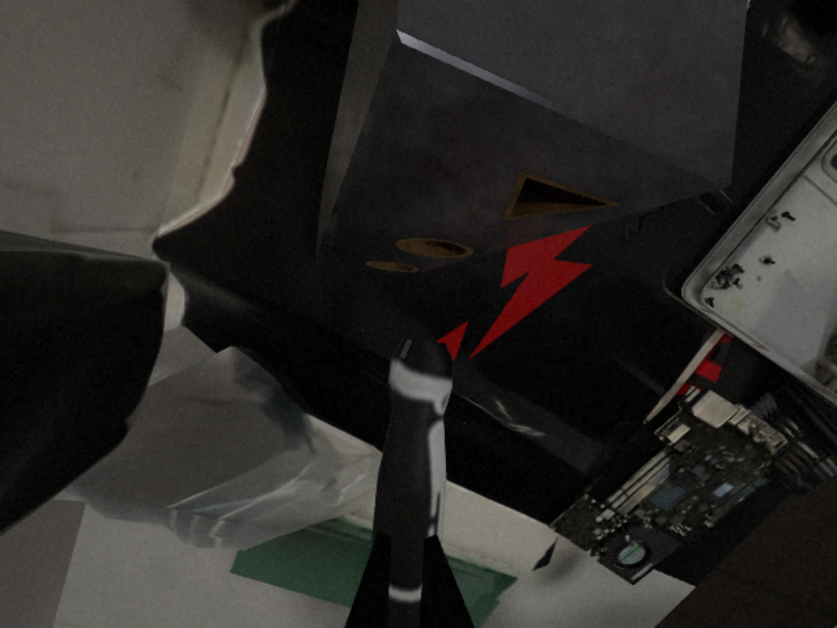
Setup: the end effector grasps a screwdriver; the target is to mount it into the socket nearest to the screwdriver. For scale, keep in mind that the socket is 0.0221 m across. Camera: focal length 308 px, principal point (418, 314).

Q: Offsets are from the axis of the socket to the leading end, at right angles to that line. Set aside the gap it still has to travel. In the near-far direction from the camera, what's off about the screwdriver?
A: It's too near the camera.
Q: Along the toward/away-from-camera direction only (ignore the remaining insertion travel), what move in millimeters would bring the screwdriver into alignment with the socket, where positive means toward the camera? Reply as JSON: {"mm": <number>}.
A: {"mm": -9.1}
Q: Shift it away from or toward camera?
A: Away
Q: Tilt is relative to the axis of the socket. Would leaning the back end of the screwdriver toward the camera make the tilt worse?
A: Yes
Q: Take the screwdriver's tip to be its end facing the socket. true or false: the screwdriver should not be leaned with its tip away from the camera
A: true
